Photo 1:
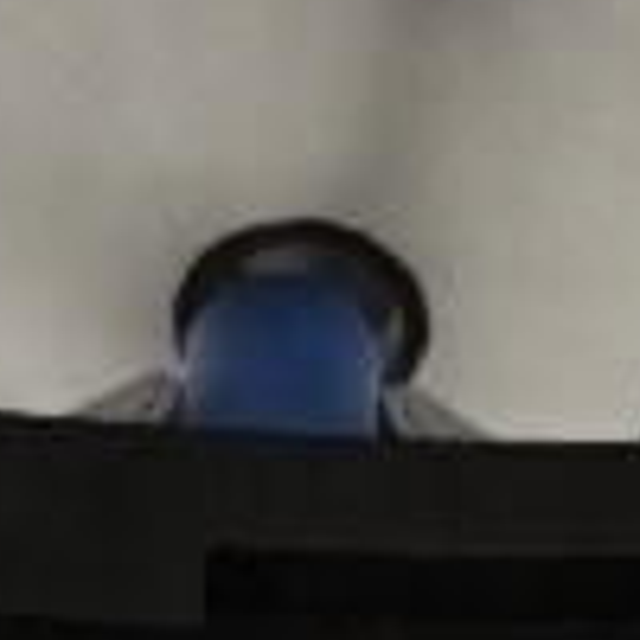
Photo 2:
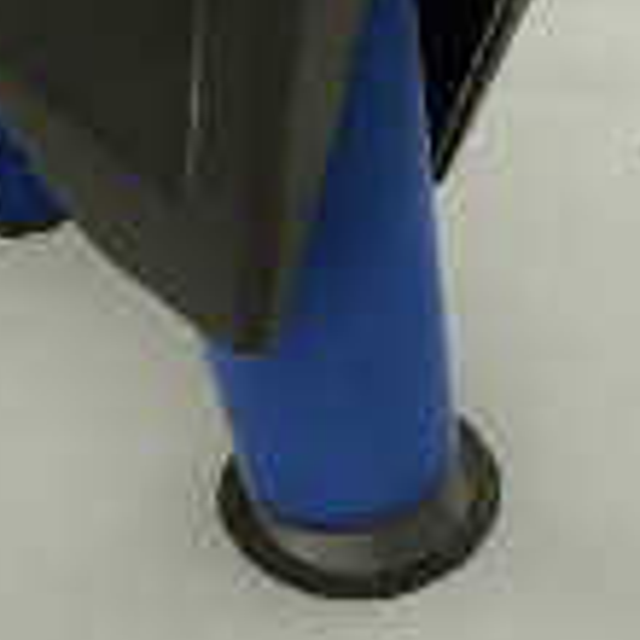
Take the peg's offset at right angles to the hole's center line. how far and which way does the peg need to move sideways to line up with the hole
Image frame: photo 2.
1 mm right
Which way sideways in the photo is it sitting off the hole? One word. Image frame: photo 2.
left
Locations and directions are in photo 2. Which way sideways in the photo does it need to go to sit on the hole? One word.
right
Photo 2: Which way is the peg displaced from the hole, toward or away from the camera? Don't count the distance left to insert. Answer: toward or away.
toward
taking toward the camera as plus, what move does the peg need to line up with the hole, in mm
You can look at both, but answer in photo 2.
-1 mm
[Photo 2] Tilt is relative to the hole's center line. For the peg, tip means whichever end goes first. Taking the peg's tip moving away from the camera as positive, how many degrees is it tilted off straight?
-6°
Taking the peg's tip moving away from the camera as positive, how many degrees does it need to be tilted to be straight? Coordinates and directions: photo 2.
6°
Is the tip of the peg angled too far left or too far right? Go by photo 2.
Too far right
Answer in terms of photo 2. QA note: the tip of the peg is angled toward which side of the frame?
Right
